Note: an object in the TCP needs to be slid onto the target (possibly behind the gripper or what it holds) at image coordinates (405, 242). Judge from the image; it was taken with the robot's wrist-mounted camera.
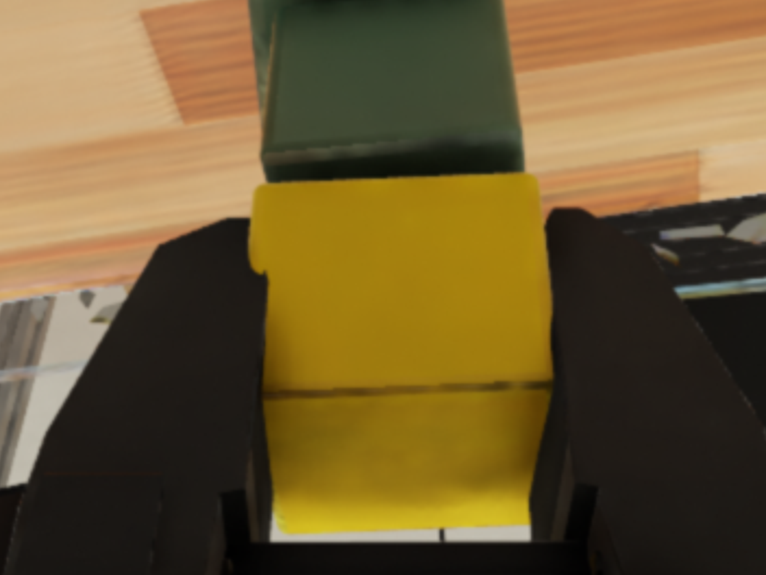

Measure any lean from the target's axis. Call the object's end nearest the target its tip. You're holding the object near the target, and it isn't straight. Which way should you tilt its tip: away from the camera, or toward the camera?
away
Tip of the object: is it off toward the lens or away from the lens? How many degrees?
Toward the lens, 6°
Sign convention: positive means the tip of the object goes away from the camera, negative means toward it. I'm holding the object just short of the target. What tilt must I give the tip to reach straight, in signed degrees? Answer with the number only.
6
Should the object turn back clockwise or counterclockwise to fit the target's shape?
counterclockwise
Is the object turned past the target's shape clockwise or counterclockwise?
clockwise
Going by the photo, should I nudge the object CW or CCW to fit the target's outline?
Nudge it 4° CCW.
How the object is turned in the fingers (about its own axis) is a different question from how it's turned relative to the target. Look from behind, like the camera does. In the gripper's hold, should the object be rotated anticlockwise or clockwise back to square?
It should be rotated clockwise by 5 degrees.
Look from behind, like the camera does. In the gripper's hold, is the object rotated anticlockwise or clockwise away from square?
It's rotated anticlockwise by 5 degrees.
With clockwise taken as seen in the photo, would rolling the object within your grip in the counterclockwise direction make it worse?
Yes
